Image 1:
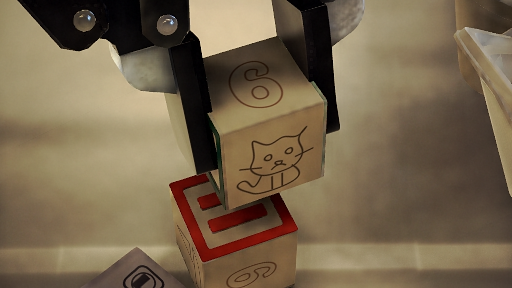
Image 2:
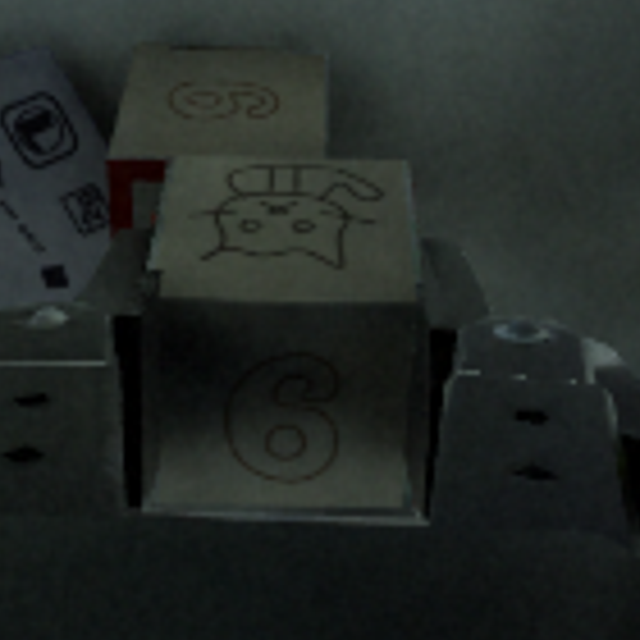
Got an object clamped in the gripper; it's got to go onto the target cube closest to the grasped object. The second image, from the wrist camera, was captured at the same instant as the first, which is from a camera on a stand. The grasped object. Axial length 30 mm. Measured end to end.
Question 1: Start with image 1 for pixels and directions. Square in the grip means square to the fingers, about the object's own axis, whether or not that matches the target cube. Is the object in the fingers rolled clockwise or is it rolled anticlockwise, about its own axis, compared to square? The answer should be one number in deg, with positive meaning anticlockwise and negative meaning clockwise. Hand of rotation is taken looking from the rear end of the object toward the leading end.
+1

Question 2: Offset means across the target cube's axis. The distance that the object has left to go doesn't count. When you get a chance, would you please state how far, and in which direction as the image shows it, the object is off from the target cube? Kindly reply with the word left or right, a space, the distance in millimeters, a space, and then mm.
right 6.9 mm

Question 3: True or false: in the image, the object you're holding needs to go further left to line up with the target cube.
True

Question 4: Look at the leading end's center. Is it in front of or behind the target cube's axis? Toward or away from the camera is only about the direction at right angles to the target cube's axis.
behind

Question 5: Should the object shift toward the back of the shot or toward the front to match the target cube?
Toward the front

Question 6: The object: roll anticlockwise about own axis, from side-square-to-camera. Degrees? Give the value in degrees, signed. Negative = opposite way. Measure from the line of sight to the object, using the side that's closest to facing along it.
+21

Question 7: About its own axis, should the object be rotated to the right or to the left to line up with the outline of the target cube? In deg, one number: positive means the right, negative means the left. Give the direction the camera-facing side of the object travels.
-1

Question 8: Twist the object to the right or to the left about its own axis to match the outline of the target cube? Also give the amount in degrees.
1° left

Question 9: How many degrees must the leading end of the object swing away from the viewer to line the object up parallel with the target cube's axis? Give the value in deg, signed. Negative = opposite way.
+4

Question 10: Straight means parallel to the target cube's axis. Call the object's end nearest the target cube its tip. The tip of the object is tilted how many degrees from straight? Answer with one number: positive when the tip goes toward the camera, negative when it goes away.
+4°
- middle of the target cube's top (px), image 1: [232, 205]
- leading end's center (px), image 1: [254, 158]
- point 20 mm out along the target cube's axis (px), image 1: [230, 162]
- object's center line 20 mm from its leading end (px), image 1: [252, 109]
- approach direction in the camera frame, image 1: [0.01, 0.64, 0.77]
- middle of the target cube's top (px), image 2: [216, 252]
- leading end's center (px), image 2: [287, 255]
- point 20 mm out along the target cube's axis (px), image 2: [204, 351]
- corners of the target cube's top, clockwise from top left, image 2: [104, 158], [326, 166], [318, 338], [114, 331]
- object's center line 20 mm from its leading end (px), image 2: [284, 352]
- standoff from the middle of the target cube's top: 8.9 mm
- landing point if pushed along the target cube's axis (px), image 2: [289, 214]
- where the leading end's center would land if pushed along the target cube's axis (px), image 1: [255, 177]
